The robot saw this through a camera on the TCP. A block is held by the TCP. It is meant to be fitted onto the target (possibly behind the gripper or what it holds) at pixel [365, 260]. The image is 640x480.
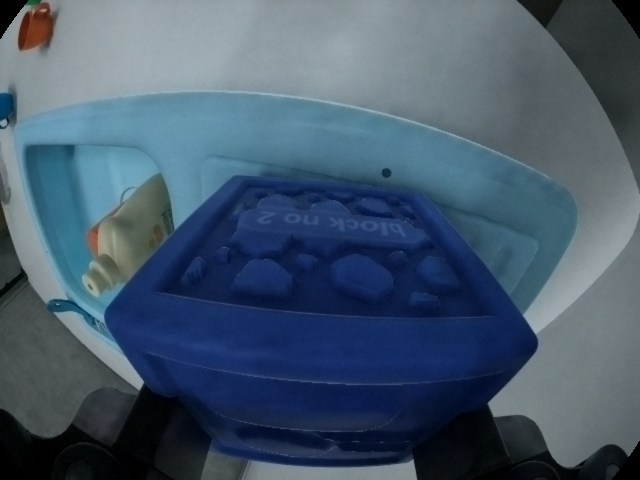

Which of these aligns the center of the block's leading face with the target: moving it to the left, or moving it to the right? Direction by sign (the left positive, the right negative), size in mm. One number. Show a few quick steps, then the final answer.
Leading end at [321, 263], target at [365, 260]
Gap along the axis ≈ 8.3 mm
Pushed straight on, it lands at [326, 249]
Its miss has a component of 40.5 px to the left
Scale that way ≈ 2.95 px/mm
Offset = 40.5 / 2.95 = 13.7 mm
Answer: -13.7

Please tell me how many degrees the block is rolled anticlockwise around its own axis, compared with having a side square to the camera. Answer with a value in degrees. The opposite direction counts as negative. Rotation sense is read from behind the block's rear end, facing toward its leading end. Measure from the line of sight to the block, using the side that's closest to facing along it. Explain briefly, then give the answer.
Across its leading end, its midline runs from [237, 255] to [404, 269]
Square to the camera, that would run from [237, 259] to [405, 265]
So it's rolled about 4° clockwise
Answer: -4

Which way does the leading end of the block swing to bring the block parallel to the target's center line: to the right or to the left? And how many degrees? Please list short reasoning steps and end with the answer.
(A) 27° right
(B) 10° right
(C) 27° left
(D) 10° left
Leading end at [321, 263]
50 mm back along its center line: [315, 423]
If it were straight, that would be at [268, 418]
The difference has a component of 47.3 px to the right
At about 5.65 px/mm, that's 47.3 / 5.65 = 8.4 mm
Its rear end leans asin(8.4 / 50) = 10° that way, so its leading end points to the left
Answer: B

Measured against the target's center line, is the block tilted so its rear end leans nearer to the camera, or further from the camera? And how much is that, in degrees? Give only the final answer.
2° nearer

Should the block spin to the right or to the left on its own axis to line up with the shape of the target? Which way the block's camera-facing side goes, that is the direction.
Right

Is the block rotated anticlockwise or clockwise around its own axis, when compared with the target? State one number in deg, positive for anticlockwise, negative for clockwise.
4

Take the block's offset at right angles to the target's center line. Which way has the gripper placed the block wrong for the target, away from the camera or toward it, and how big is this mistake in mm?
Toward the camera, 1.5 mm.

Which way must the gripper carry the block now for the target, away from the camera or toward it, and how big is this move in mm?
Away from the camera, 1.5 mm.

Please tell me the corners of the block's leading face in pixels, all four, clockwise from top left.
[232, 173], [426, 192], [385, 325], [244, 313]

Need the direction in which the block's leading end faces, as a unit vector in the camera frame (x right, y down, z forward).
[0.02, -0.49, 0.87]

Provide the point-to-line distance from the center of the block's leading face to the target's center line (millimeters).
13.8
